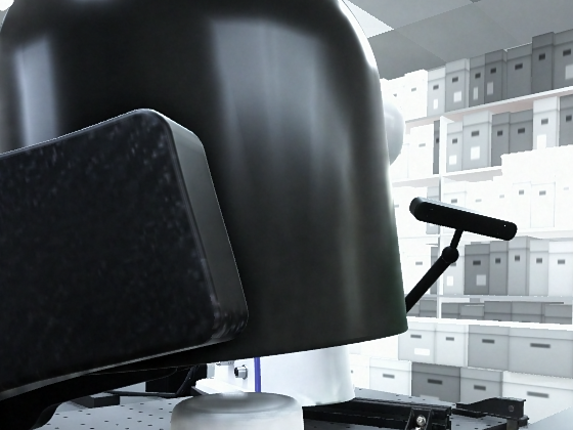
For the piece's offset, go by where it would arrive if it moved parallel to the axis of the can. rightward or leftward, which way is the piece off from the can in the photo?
leftward
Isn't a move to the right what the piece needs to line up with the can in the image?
Yes
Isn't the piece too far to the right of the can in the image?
No
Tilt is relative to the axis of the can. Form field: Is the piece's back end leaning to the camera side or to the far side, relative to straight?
The back end leans 2.7° to the far side.
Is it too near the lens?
No
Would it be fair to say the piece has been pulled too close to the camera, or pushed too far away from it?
pushed
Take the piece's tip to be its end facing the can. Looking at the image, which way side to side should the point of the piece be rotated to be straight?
Left
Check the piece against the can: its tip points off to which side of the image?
Right
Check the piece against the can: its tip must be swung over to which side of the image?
Left
